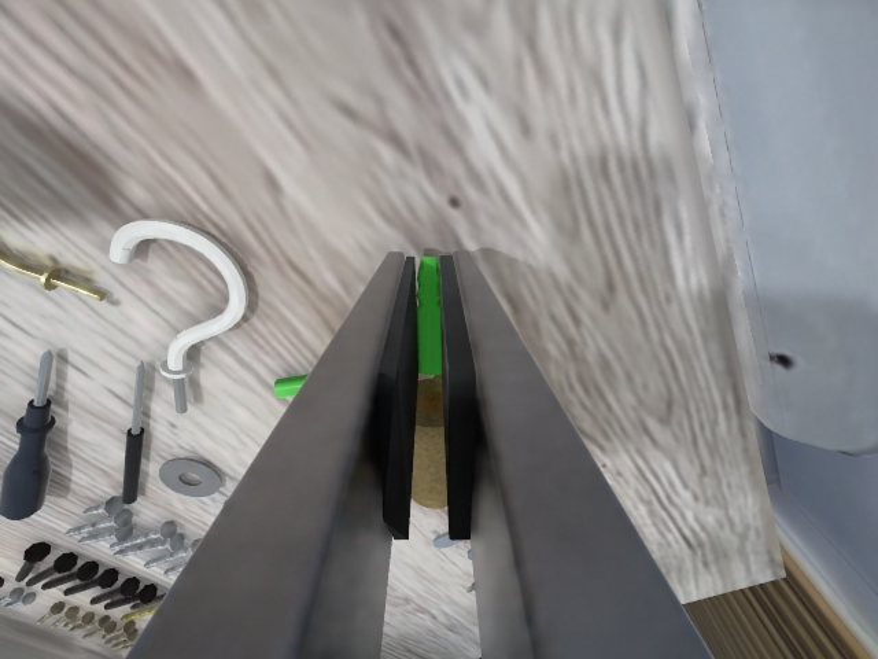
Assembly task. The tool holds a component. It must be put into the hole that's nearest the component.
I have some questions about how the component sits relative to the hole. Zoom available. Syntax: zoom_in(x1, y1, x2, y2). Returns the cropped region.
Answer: zoom_in(310, 260, 520, 470)
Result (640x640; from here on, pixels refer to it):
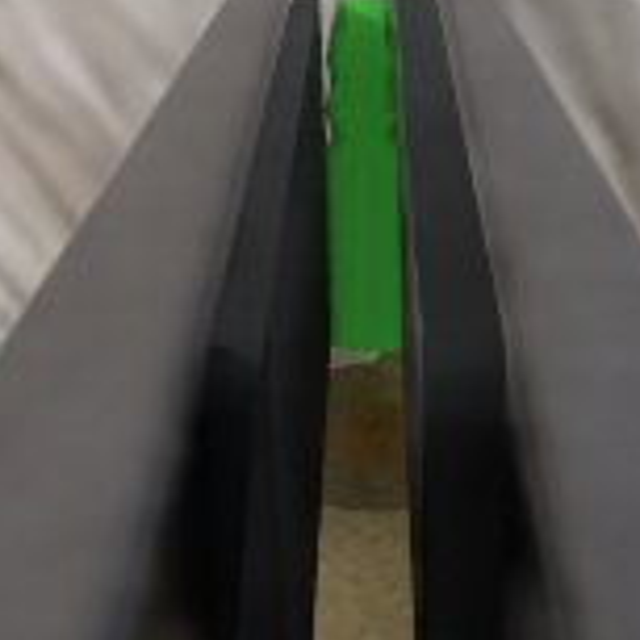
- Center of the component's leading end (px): [370, 341]
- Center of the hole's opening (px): [376, 431]
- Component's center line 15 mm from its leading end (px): [365, 159]
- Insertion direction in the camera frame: [0.02, 0.85, 0.53]
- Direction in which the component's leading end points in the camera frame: [0.02, 0.99, 0.16]
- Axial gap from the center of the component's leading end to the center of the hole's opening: 6 mm
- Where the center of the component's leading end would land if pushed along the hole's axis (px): [372, 396]
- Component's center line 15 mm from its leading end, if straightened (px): [364, 183]
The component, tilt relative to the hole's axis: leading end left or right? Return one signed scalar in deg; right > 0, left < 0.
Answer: -1
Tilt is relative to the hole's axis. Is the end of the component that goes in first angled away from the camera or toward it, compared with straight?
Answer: toward
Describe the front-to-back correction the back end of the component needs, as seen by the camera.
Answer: Leaning toward the camera
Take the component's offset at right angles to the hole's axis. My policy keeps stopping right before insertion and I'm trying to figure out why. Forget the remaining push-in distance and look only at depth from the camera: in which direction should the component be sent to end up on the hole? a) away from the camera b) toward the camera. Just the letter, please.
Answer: b
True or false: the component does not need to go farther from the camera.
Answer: True
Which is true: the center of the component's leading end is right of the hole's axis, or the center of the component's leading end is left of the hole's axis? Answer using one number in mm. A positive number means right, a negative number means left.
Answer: 0
